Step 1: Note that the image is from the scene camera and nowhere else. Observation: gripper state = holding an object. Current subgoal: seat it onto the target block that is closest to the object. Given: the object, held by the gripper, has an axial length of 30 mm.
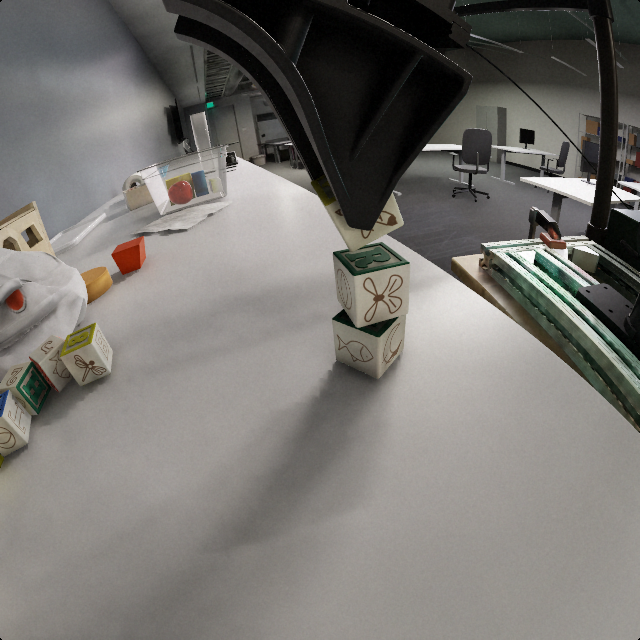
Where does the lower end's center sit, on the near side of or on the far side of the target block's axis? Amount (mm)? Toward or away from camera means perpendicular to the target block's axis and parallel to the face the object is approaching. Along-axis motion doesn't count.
13.6 mm to the far side
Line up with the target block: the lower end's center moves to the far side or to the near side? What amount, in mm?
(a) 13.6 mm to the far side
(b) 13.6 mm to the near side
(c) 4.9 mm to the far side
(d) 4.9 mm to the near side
b
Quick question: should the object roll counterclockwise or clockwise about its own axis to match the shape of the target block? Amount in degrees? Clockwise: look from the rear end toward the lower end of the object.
6° counterclockwise
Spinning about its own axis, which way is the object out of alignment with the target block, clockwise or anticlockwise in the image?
It's out clockwise.
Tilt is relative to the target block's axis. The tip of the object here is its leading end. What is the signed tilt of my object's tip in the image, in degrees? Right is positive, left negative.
17°
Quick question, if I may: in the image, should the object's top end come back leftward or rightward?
It should come back 17° rightward.
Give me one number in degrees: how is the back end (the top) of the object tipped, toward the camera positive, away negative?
+19°
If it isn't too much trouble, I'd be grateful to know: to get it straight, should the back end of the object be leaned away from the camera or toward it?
Away
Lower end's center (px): (367, 224)
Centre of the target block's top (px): (369, 256)
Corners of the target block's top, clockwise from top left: (331, 251), (383, 240), (411, 262), (353, 275)
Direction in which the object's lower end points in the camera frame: [0.43, 0.53, 0.73]
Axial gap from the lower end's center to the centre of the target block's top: 11.8 mm
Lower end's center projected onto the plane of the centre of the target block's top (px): (368, 245)
